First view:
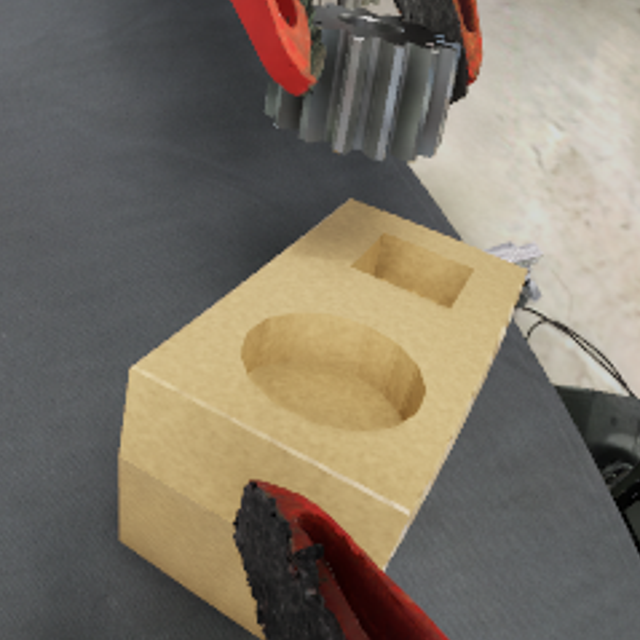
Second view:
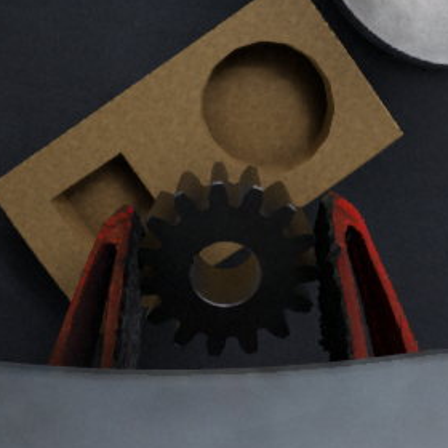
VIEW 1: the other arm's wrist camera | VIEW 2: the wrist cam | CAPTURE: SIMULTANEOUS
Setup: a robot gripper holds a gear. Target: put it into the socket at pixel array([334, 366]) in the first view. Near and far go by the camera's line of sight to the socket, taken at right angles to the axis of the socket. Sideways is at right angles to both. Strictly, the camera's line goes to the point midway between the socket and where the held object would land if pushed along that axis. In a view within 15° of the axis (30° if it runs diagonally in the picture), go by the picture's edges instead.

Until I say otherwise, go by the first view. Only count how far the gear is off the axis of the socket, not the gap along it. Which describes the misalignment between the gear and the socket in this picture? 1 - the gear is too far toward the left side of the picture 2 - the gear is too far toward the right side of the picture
1

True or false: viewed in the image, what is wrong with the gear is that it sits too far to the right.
False

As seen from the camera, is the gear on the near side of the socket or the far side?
far
